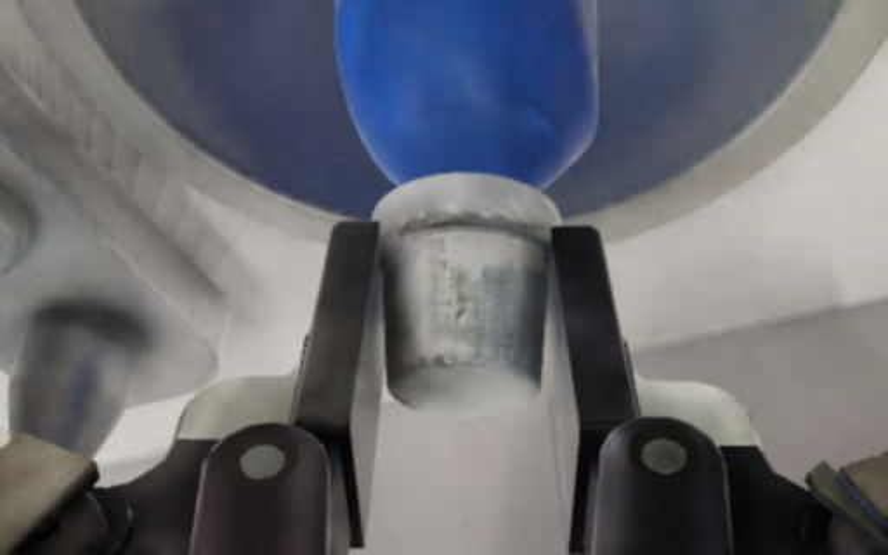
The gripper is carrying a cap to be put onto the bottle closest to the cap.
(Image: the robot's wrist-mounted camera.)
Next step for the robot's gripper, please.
Tilt the cap's tail end 12° to the near side, pivoting on its leading end. Move the cap 2.8 mm to the far side. Then push it straight on.
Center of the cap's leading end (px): (466, 223)
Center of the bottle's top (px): (463, 149)
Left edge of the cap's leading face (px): (371, 221)
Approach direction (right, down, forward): [0.04, -0.76, 0.64]
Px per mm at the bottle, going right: 6.8
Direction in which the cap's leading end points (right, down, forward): [0.02, -0.88, 0.47]
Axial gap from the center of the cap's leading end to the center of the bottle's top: 17.3 mm
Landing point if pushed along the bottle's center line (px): (468, 135)
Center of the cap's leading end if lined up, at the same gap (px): (460, 237)
